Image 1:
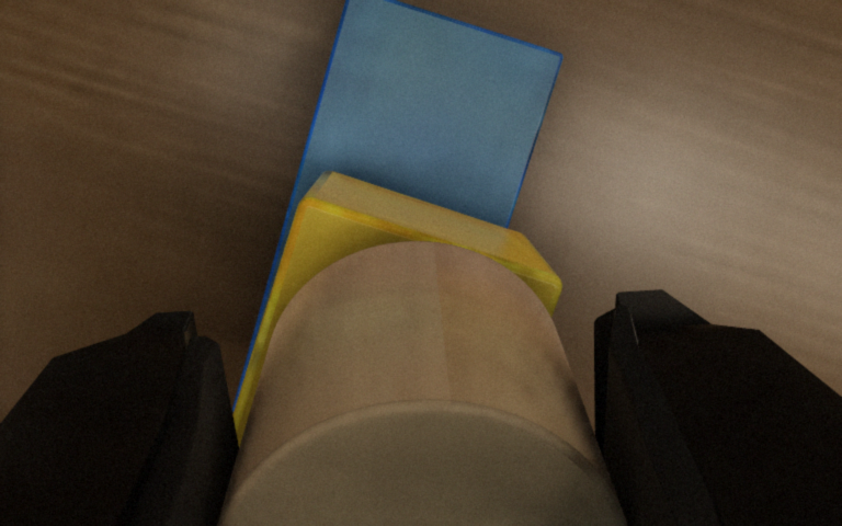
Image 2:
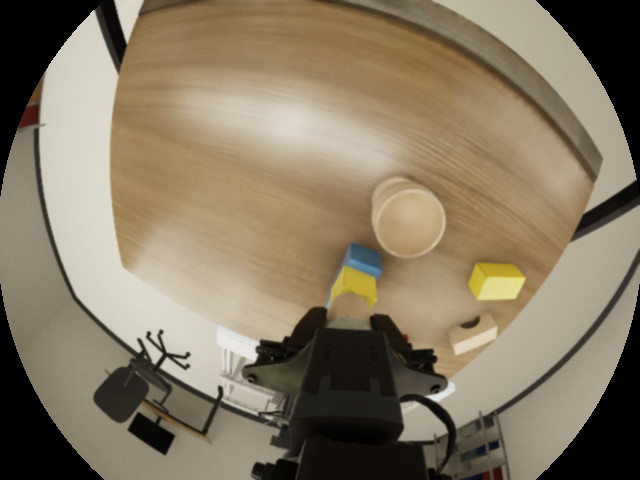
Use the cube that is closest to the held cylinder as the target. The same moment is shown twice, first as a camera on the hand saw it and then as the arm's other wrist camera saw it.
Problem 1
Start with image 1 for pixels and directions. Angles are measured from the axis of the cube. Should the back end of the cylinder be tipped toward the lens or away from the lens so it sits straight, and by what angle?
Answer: Toward the lens, 10°
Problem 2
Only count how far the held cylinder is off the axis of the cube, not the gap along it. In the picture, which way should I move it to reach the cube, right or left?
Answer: left
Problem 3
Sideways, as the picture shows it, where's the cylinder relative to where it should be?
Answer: Too far right
